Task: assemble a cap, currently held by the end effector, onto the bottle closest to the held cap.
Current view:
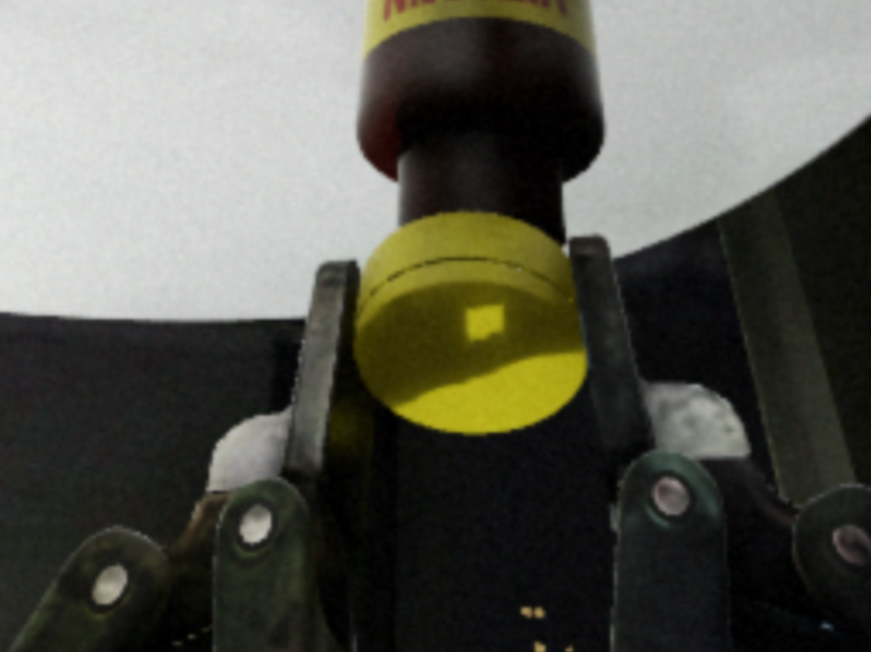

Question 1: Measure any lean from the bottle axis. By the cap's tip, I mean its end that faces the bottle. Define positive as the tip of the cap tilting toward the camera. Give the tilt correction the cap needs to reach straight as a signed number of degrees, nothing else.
26

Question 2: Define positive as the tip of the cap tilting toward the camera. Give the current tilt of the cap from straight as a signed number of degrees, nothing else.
-26

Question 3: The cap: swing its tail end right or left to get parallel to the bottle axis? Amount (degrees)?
0°

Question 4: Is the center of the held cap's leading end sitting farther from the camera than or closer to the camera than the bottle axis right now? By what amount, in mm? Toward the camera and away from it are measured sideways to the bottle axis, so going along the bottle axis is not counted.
0.4 mm farther

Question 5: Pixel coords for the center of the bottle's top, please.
(480, 241)

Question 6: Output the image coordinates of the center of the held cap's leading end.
(469, 292)

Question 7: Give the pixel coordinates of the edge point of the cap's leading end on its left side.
(360, 290)

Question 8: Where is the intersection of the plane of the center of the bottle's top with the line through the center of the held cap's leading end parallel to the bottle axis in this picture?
(469, 242)

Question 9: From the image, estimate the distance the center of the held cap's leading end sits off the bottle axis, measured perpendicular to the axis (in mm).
2.1
